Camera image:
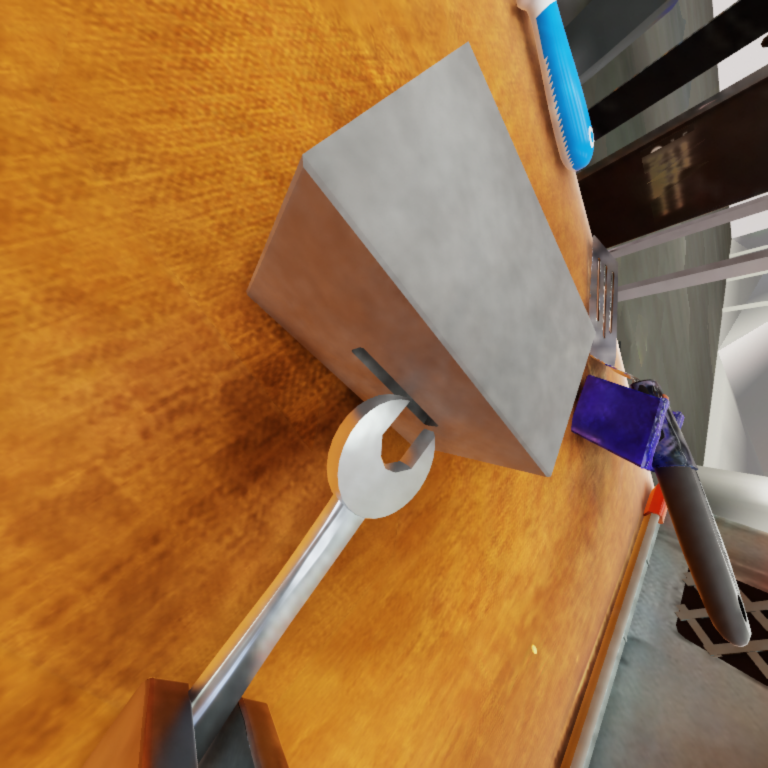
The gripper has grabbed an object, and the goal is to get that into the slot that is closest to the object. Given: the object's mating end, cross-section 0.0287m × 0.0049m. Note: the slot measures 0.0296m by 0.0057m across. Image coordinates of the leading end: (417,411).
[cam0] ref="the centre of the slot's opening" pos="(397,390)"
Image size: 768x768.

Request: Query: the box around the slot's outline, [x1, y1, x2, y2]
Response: [349, 346, 440, 427]
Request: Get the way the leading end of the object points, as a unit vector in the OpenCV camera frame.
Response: [0.59, -0.74, 0.31]
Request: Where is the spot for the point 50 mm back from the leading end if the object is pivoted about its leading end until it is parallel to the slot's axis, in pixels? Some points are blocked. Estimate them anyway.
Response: (285,637)
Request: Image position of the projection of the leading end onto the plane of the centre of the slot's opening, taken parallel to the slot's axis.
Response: (419,409)
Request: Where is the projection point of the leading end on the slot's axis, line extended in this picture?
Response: (396,393)
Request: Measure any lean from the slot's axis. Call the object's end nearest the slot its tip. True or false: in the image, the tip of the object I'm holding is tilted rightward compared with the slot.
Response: True
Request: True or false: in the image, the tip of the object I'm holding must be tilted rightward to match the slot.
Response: False
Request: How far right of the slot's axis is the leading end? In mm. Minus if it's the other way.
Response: +6.9
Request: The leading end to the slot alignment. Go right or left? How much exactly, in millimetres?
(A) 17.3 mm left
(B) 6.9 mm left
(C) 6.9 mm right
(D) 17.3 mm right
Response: B
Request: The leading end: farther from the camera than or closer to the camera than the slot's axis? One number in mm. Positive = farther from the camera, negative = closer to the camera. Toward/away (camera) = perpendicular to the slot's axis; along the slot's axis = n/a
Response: +3.0
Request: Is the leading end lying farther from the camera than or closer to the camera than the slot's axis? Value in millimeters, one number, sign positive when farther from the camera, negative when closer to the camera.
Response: +3.0
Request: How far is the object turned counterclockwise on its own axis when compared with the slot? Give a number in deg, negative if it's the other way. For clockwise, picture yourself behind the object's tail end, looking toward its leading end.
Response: -9
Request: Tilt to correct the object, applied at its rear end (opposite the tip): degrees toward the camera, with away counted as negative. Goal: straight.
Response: 4°
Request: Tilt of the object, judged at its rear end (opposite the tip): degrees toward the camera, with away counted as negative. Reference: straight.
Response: -4°
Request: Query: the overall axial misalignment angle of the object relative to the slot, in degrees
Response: 6°
